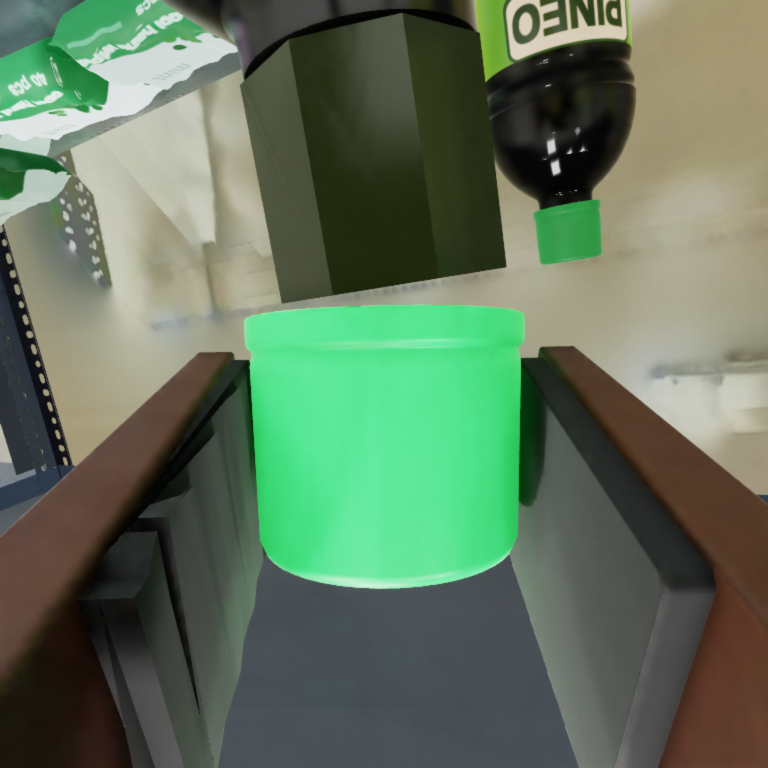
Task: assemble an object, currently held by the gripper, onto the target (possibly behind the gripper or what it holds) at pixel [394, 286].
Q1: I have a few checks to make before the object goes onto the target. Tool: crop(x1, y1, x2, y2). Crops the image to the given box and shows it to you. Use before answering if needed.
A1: crop(180, 110, 640, 570)
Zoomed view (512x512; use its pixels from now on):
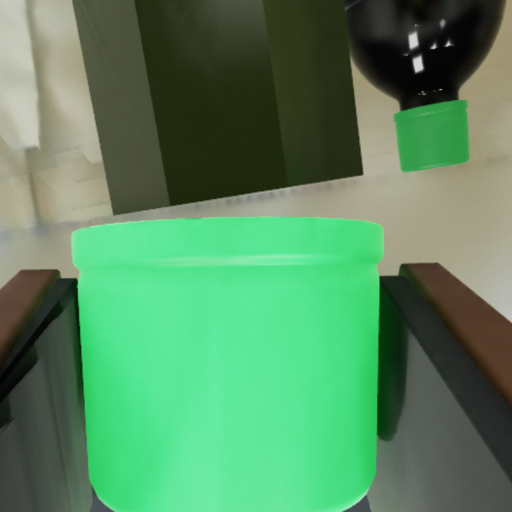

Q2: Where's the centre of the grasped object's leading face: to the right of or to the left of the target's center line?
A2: Left

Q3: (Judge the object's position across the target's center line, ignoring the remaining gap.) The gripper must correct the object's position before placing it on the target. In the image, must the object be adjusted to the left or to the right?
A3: To the right

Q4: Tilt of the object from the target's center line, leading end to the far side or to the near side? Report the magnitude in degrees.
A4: Far side, 7.8°

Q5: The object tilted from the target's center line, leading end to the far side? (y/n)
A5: Yes
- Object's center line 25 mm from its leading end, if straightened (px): (264, 461)
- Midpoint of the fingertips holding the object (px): (231, 377)

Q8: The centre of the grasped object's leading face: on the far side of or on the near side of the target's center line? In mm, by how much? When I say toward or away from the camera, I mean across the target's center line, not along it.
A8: Hard to tell from this view: probably between 8.0 mm to the near side and 21.0 mm to the far side. A closer look or another angle would help.
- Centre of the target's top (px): (238, 196)
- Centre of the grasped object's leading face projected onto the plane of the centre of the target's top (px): (222, 198)
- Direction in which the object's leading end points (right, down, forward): [-0.02, -1.00, -0.05]
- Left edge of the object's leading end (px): (77, 234)
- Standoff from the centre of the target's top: 3.2 mm
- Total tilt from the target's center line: 11.1°
